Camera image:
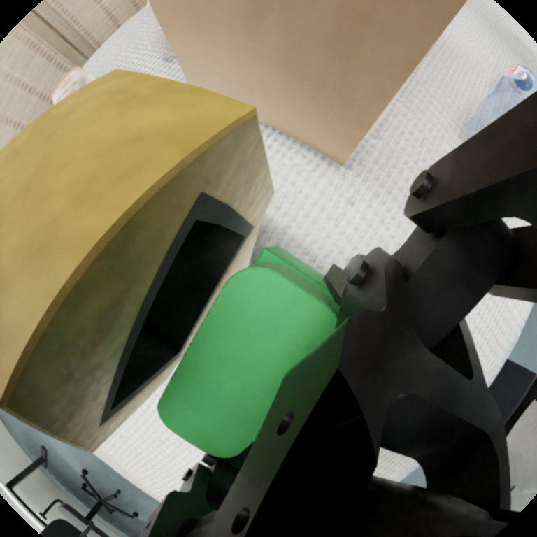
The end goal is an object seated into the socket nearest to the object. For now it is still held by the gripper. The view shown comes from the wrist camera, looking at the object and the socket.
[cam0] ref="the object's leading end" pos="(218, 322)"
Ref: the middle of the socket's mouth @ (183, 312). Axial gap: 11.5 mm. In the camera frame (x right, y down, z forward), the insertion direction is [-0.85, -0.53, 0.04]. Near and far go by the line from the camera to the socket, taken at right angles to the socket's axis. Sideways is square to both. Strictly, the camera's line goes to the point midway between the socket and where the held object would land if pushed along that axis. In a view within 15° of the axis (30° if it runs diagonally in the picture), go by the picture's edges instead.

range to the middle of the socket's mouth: 8.4 cm
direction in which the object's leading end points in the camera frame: [-0.84, -0.55, 0.06]
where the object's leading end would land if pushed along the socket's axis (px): (191, 303)
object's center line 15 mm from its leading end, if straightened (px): (255, 345)

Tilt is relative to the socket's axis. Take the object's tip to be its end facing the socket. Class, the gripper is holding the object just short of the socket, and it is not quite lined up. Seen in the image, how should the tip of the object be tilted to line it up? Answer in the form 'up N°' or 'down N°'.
down 2°

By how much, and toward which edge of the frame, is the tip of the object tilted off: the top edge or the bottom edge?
2° toward the top edge

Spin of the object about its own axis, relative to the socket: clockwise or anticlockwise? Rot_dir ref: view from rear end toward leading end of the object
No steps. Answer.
anticlockwise

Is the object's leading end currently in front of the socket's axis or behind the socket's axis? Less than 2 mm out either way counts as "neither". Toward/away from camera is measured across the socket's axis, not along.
behind

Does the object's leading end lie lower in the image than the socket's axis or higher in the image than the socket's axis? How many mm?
4.1 mm higher

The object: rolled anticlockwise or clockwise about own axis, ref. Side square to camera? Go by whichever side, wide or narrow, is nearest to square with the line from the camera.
anticlockwise
